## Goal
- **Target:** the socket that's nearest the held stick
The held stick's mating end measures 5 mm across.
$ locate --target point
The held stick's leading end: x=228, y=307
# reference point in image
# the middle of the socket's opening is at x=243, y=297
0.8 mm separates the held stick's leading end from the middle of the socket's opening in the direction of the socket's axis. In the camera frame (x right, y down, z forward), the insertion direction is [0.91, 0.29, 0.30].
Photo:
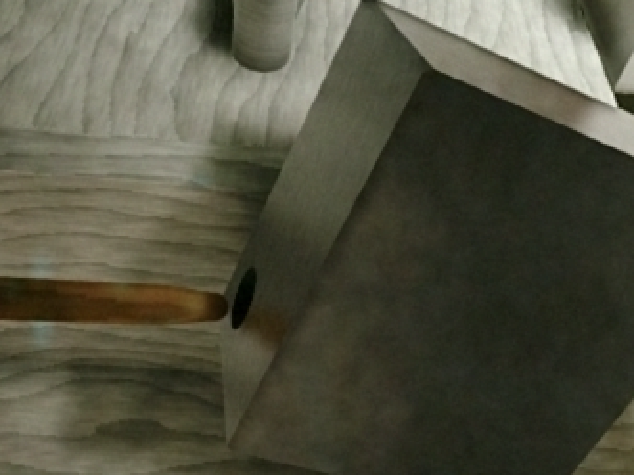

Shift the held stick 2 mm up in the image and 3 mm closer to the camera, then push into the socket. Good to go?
No. Swing the held stick's back end 13° up in the image and 5° farther from the camera, pivoting on its leading end. Then make that move, and slide it straight in.
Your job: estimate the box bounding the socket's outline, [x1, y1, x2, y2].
[231, 266, 256, 329]
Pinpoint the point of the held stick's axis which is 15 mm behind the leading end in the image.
x=107, y=302
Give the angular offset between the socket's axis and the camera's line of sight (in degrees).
75
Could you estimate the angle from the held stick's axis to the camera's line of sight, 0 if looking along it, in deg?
72
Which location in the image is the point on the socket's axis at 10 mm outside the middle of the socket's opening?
x=165, y=274
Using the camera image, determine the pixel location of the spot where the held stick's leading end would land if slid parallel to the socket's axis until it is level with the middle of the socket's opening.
x=234, y=309
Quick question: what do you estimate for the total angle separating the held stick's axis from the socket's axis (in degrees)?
14
